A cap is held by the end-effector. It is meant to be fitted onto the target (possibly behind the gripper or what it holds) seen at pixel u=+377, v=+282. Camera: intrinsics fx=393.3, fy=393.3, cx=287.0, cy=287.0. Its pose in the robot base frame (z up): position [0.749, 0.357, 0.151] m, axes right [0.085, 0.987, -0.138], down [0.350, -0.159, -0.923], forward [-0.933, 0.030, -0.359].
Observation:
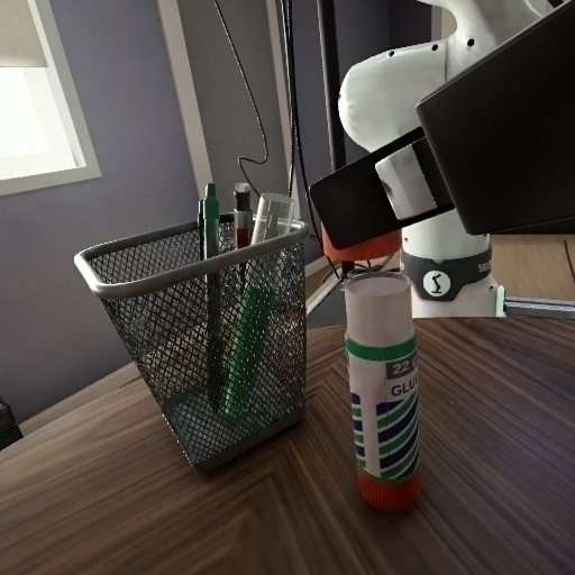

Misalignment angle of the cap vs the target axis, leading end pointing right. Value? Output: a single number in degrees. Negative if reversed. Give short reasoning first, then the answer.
Leading end at (362, 248)
10 mm back along its center line: (360, 220)
If it were straight, that would be at (360, 220)
The difference has a component of 0.1 px left
At about 3.02 px/mm, that's 0.1 / 3.02 = 0.0 mm
Its top leans asin(0.0 / 10) = 0° that way
=> 0

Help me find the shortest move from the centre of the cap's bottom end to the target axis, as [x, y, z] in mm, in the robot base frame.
[1.2, 4.1, 0.0]

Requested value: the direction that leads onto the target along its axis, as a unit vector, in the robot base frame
[0.00, 0.00, -1.00]

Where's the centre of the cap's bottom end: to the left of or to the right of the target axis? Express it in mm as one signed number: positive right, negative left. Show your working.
Leading end at (362, 248), target at (377, 282)
Gap along the axis ≈ 12.9 mm
Pushed straight on, it lands at (364, 283)
Its miss has a component of 12.2 px left
Scale that way ≈ 2.86 px/mm
Offset = 12.2 / 2.86 = 4.3 mm
=> -4.3
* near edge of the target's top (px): (378, 295)
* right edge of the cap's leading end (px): (401, 245)
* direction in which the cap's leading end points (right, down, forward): [0.14, 0.92, 0.36]
